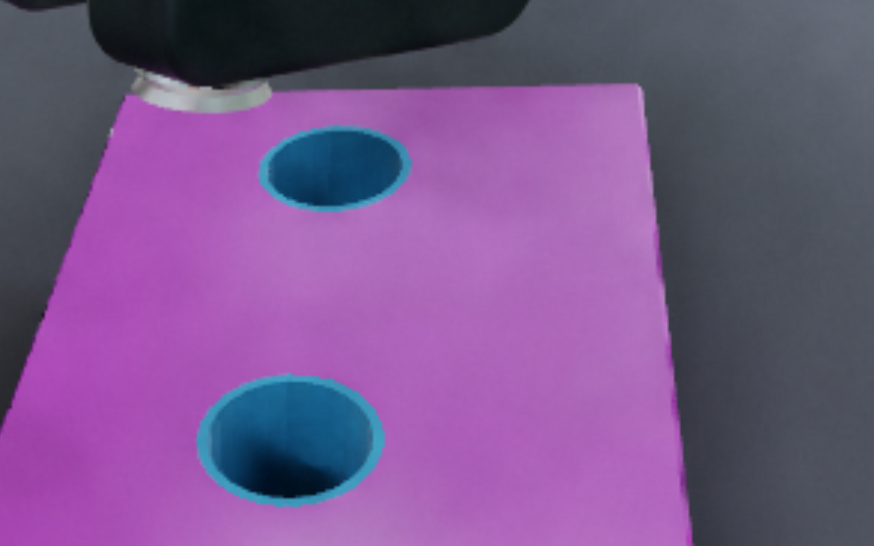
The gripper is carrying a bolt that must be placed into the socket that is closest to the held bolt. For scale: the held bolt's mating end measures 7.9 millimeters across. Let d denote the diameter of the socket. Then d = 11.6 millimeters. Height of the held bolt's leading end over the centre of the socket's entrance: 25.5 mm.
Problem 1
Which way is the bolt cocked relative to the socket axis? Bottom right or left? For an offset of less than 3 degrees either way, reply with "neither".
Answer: Left
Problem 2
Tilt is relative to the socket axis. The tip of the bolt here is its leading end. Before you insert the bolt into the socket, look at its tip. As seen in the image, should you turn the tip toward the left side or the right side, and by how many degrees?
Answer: The right side, 8 degrees
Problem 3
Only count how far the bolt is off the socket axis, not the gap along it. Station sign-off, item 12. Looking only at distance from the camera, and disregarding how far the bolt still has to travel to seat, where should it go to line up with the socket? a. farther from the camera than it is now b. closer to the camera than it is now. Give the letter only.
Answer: b
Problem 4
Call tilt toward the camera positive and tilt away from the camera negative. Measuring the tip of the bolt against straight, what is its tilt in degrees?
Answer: +12°
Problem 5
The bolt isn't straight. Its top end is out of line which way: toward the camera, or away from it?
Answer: away
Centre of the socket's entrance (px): (288, 437)
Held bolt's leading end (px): (201, 88)
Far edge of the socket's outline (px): (285, 381)
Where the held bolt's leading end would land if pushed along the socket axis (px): (220, 412)
